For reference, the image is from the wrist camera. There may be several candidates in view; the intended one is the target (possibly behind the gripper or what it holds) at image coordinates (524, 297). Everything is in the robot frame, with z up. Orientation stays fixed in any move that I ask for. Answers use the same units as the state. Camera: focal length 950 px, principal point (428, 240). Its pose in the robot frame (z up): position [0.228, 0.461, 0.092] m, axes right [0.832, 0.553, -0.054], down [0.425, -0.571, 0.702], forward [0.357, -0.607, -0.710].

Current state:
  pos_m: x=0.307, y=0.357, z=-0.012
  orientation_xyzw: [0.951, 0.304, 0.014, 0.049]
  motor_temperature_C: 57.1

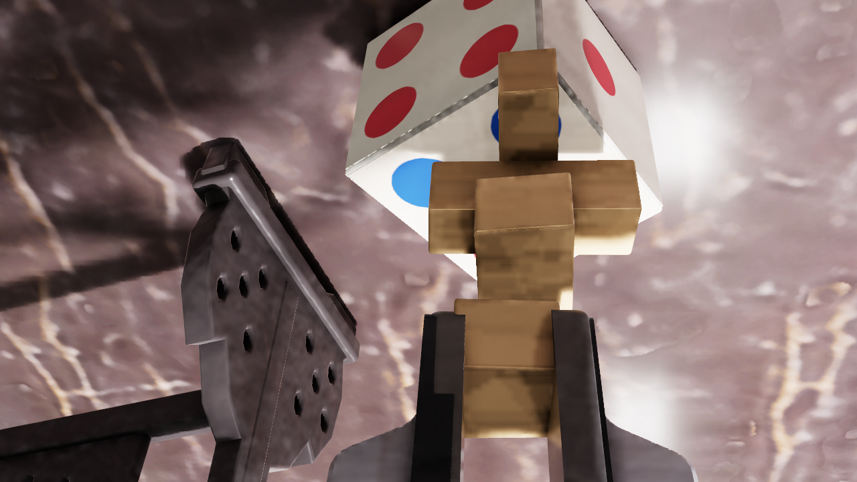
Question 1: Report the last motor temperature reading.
57.1 C

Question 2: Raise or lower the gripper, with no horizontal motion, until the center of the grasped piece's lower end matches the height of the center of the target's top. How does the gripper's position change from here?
x=0.000, y=0.000, z=-0.014

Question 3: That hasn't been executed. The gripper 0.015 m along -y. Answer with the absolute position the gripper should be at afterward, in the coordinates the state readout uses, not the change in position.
x=0.307, y=0.342, z=-0.012
